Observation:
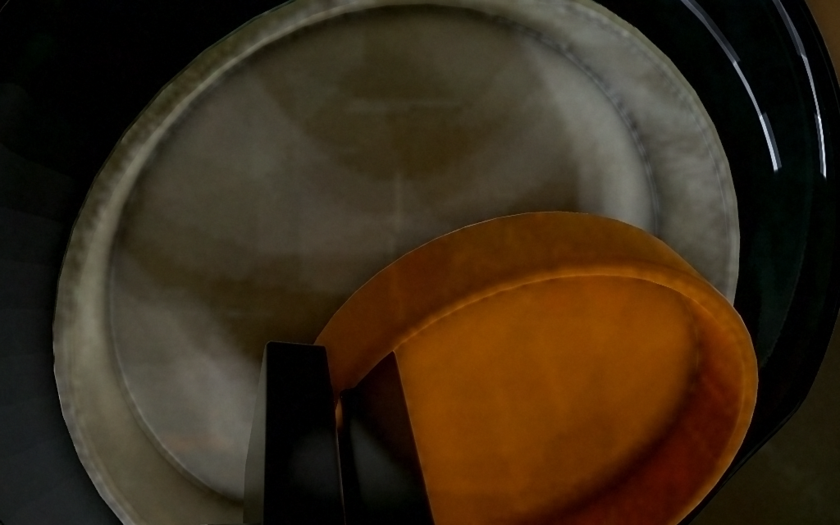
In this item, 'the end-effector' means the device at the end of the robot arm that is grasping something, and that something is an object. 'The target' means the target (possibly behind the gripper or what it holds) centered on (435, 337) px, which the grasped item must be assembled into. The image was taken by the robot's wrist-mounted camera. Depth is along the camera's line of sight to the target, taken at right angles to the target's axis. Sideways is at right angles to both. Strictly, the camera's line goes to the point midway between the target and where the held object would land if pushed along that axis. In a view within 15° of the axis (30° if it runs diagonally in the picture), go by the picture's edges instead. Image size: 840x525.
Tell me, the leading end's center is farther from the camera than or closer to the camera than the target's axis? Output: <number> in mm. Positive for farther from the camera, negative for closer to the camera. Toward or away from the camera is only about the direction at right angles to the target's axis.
+10.0
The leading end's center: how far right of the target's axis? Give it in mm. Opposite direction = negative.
+3.5
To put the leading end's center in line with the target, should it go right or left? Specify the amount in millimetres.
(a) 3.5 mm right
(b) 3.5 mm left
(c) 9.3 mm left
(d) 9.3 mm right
b
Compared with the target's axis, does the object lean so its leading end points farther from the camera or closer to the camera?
closer
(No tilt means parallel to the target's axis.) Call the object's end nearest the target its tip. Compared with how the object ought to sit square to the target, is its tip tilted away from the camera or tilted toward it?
Toward it
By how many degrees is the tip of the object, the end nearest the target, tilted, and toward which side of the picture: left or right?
8° to the right
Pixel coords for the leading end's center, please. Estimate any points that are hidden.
[506, 395]
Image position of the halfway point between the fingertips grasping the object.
[318, 412]
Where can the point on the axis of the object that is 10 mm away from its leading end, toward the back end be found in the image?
[531, 449]
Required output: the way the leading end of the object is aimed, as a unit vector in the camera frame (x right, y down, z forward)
[-0.23, -0.56, 0.80]
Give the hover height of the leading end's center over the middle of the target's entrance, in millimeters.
6.1 mm
